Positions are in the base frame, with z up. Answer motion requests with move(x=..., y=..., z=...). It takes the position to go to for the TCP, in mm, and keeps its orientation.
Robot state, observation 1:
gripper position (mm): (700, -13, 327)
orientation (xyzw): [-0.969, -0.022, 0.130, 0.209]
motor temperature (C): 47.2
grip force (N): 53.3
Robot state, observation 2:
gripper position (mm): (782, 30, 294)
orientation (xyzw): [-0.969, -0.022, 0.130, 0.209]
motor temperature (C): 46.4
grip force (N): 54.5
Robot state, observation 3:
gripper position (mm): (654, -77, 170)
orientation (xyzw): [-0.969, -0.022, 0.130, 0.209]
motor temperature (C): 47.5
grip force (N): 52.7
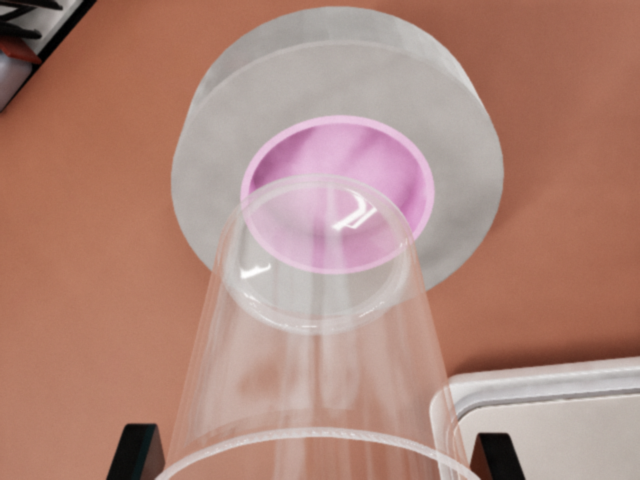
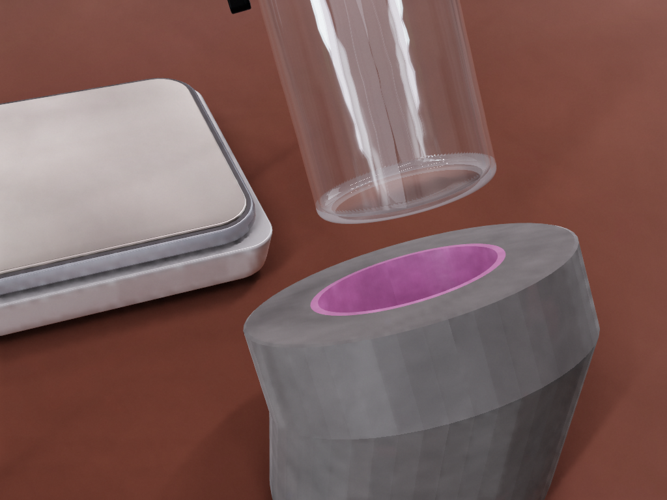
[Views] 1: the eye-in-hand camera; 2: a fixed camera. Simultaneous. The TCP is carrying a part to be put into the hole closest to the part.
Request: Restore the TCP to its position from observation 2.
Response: move(x=782, y=30, z=294)
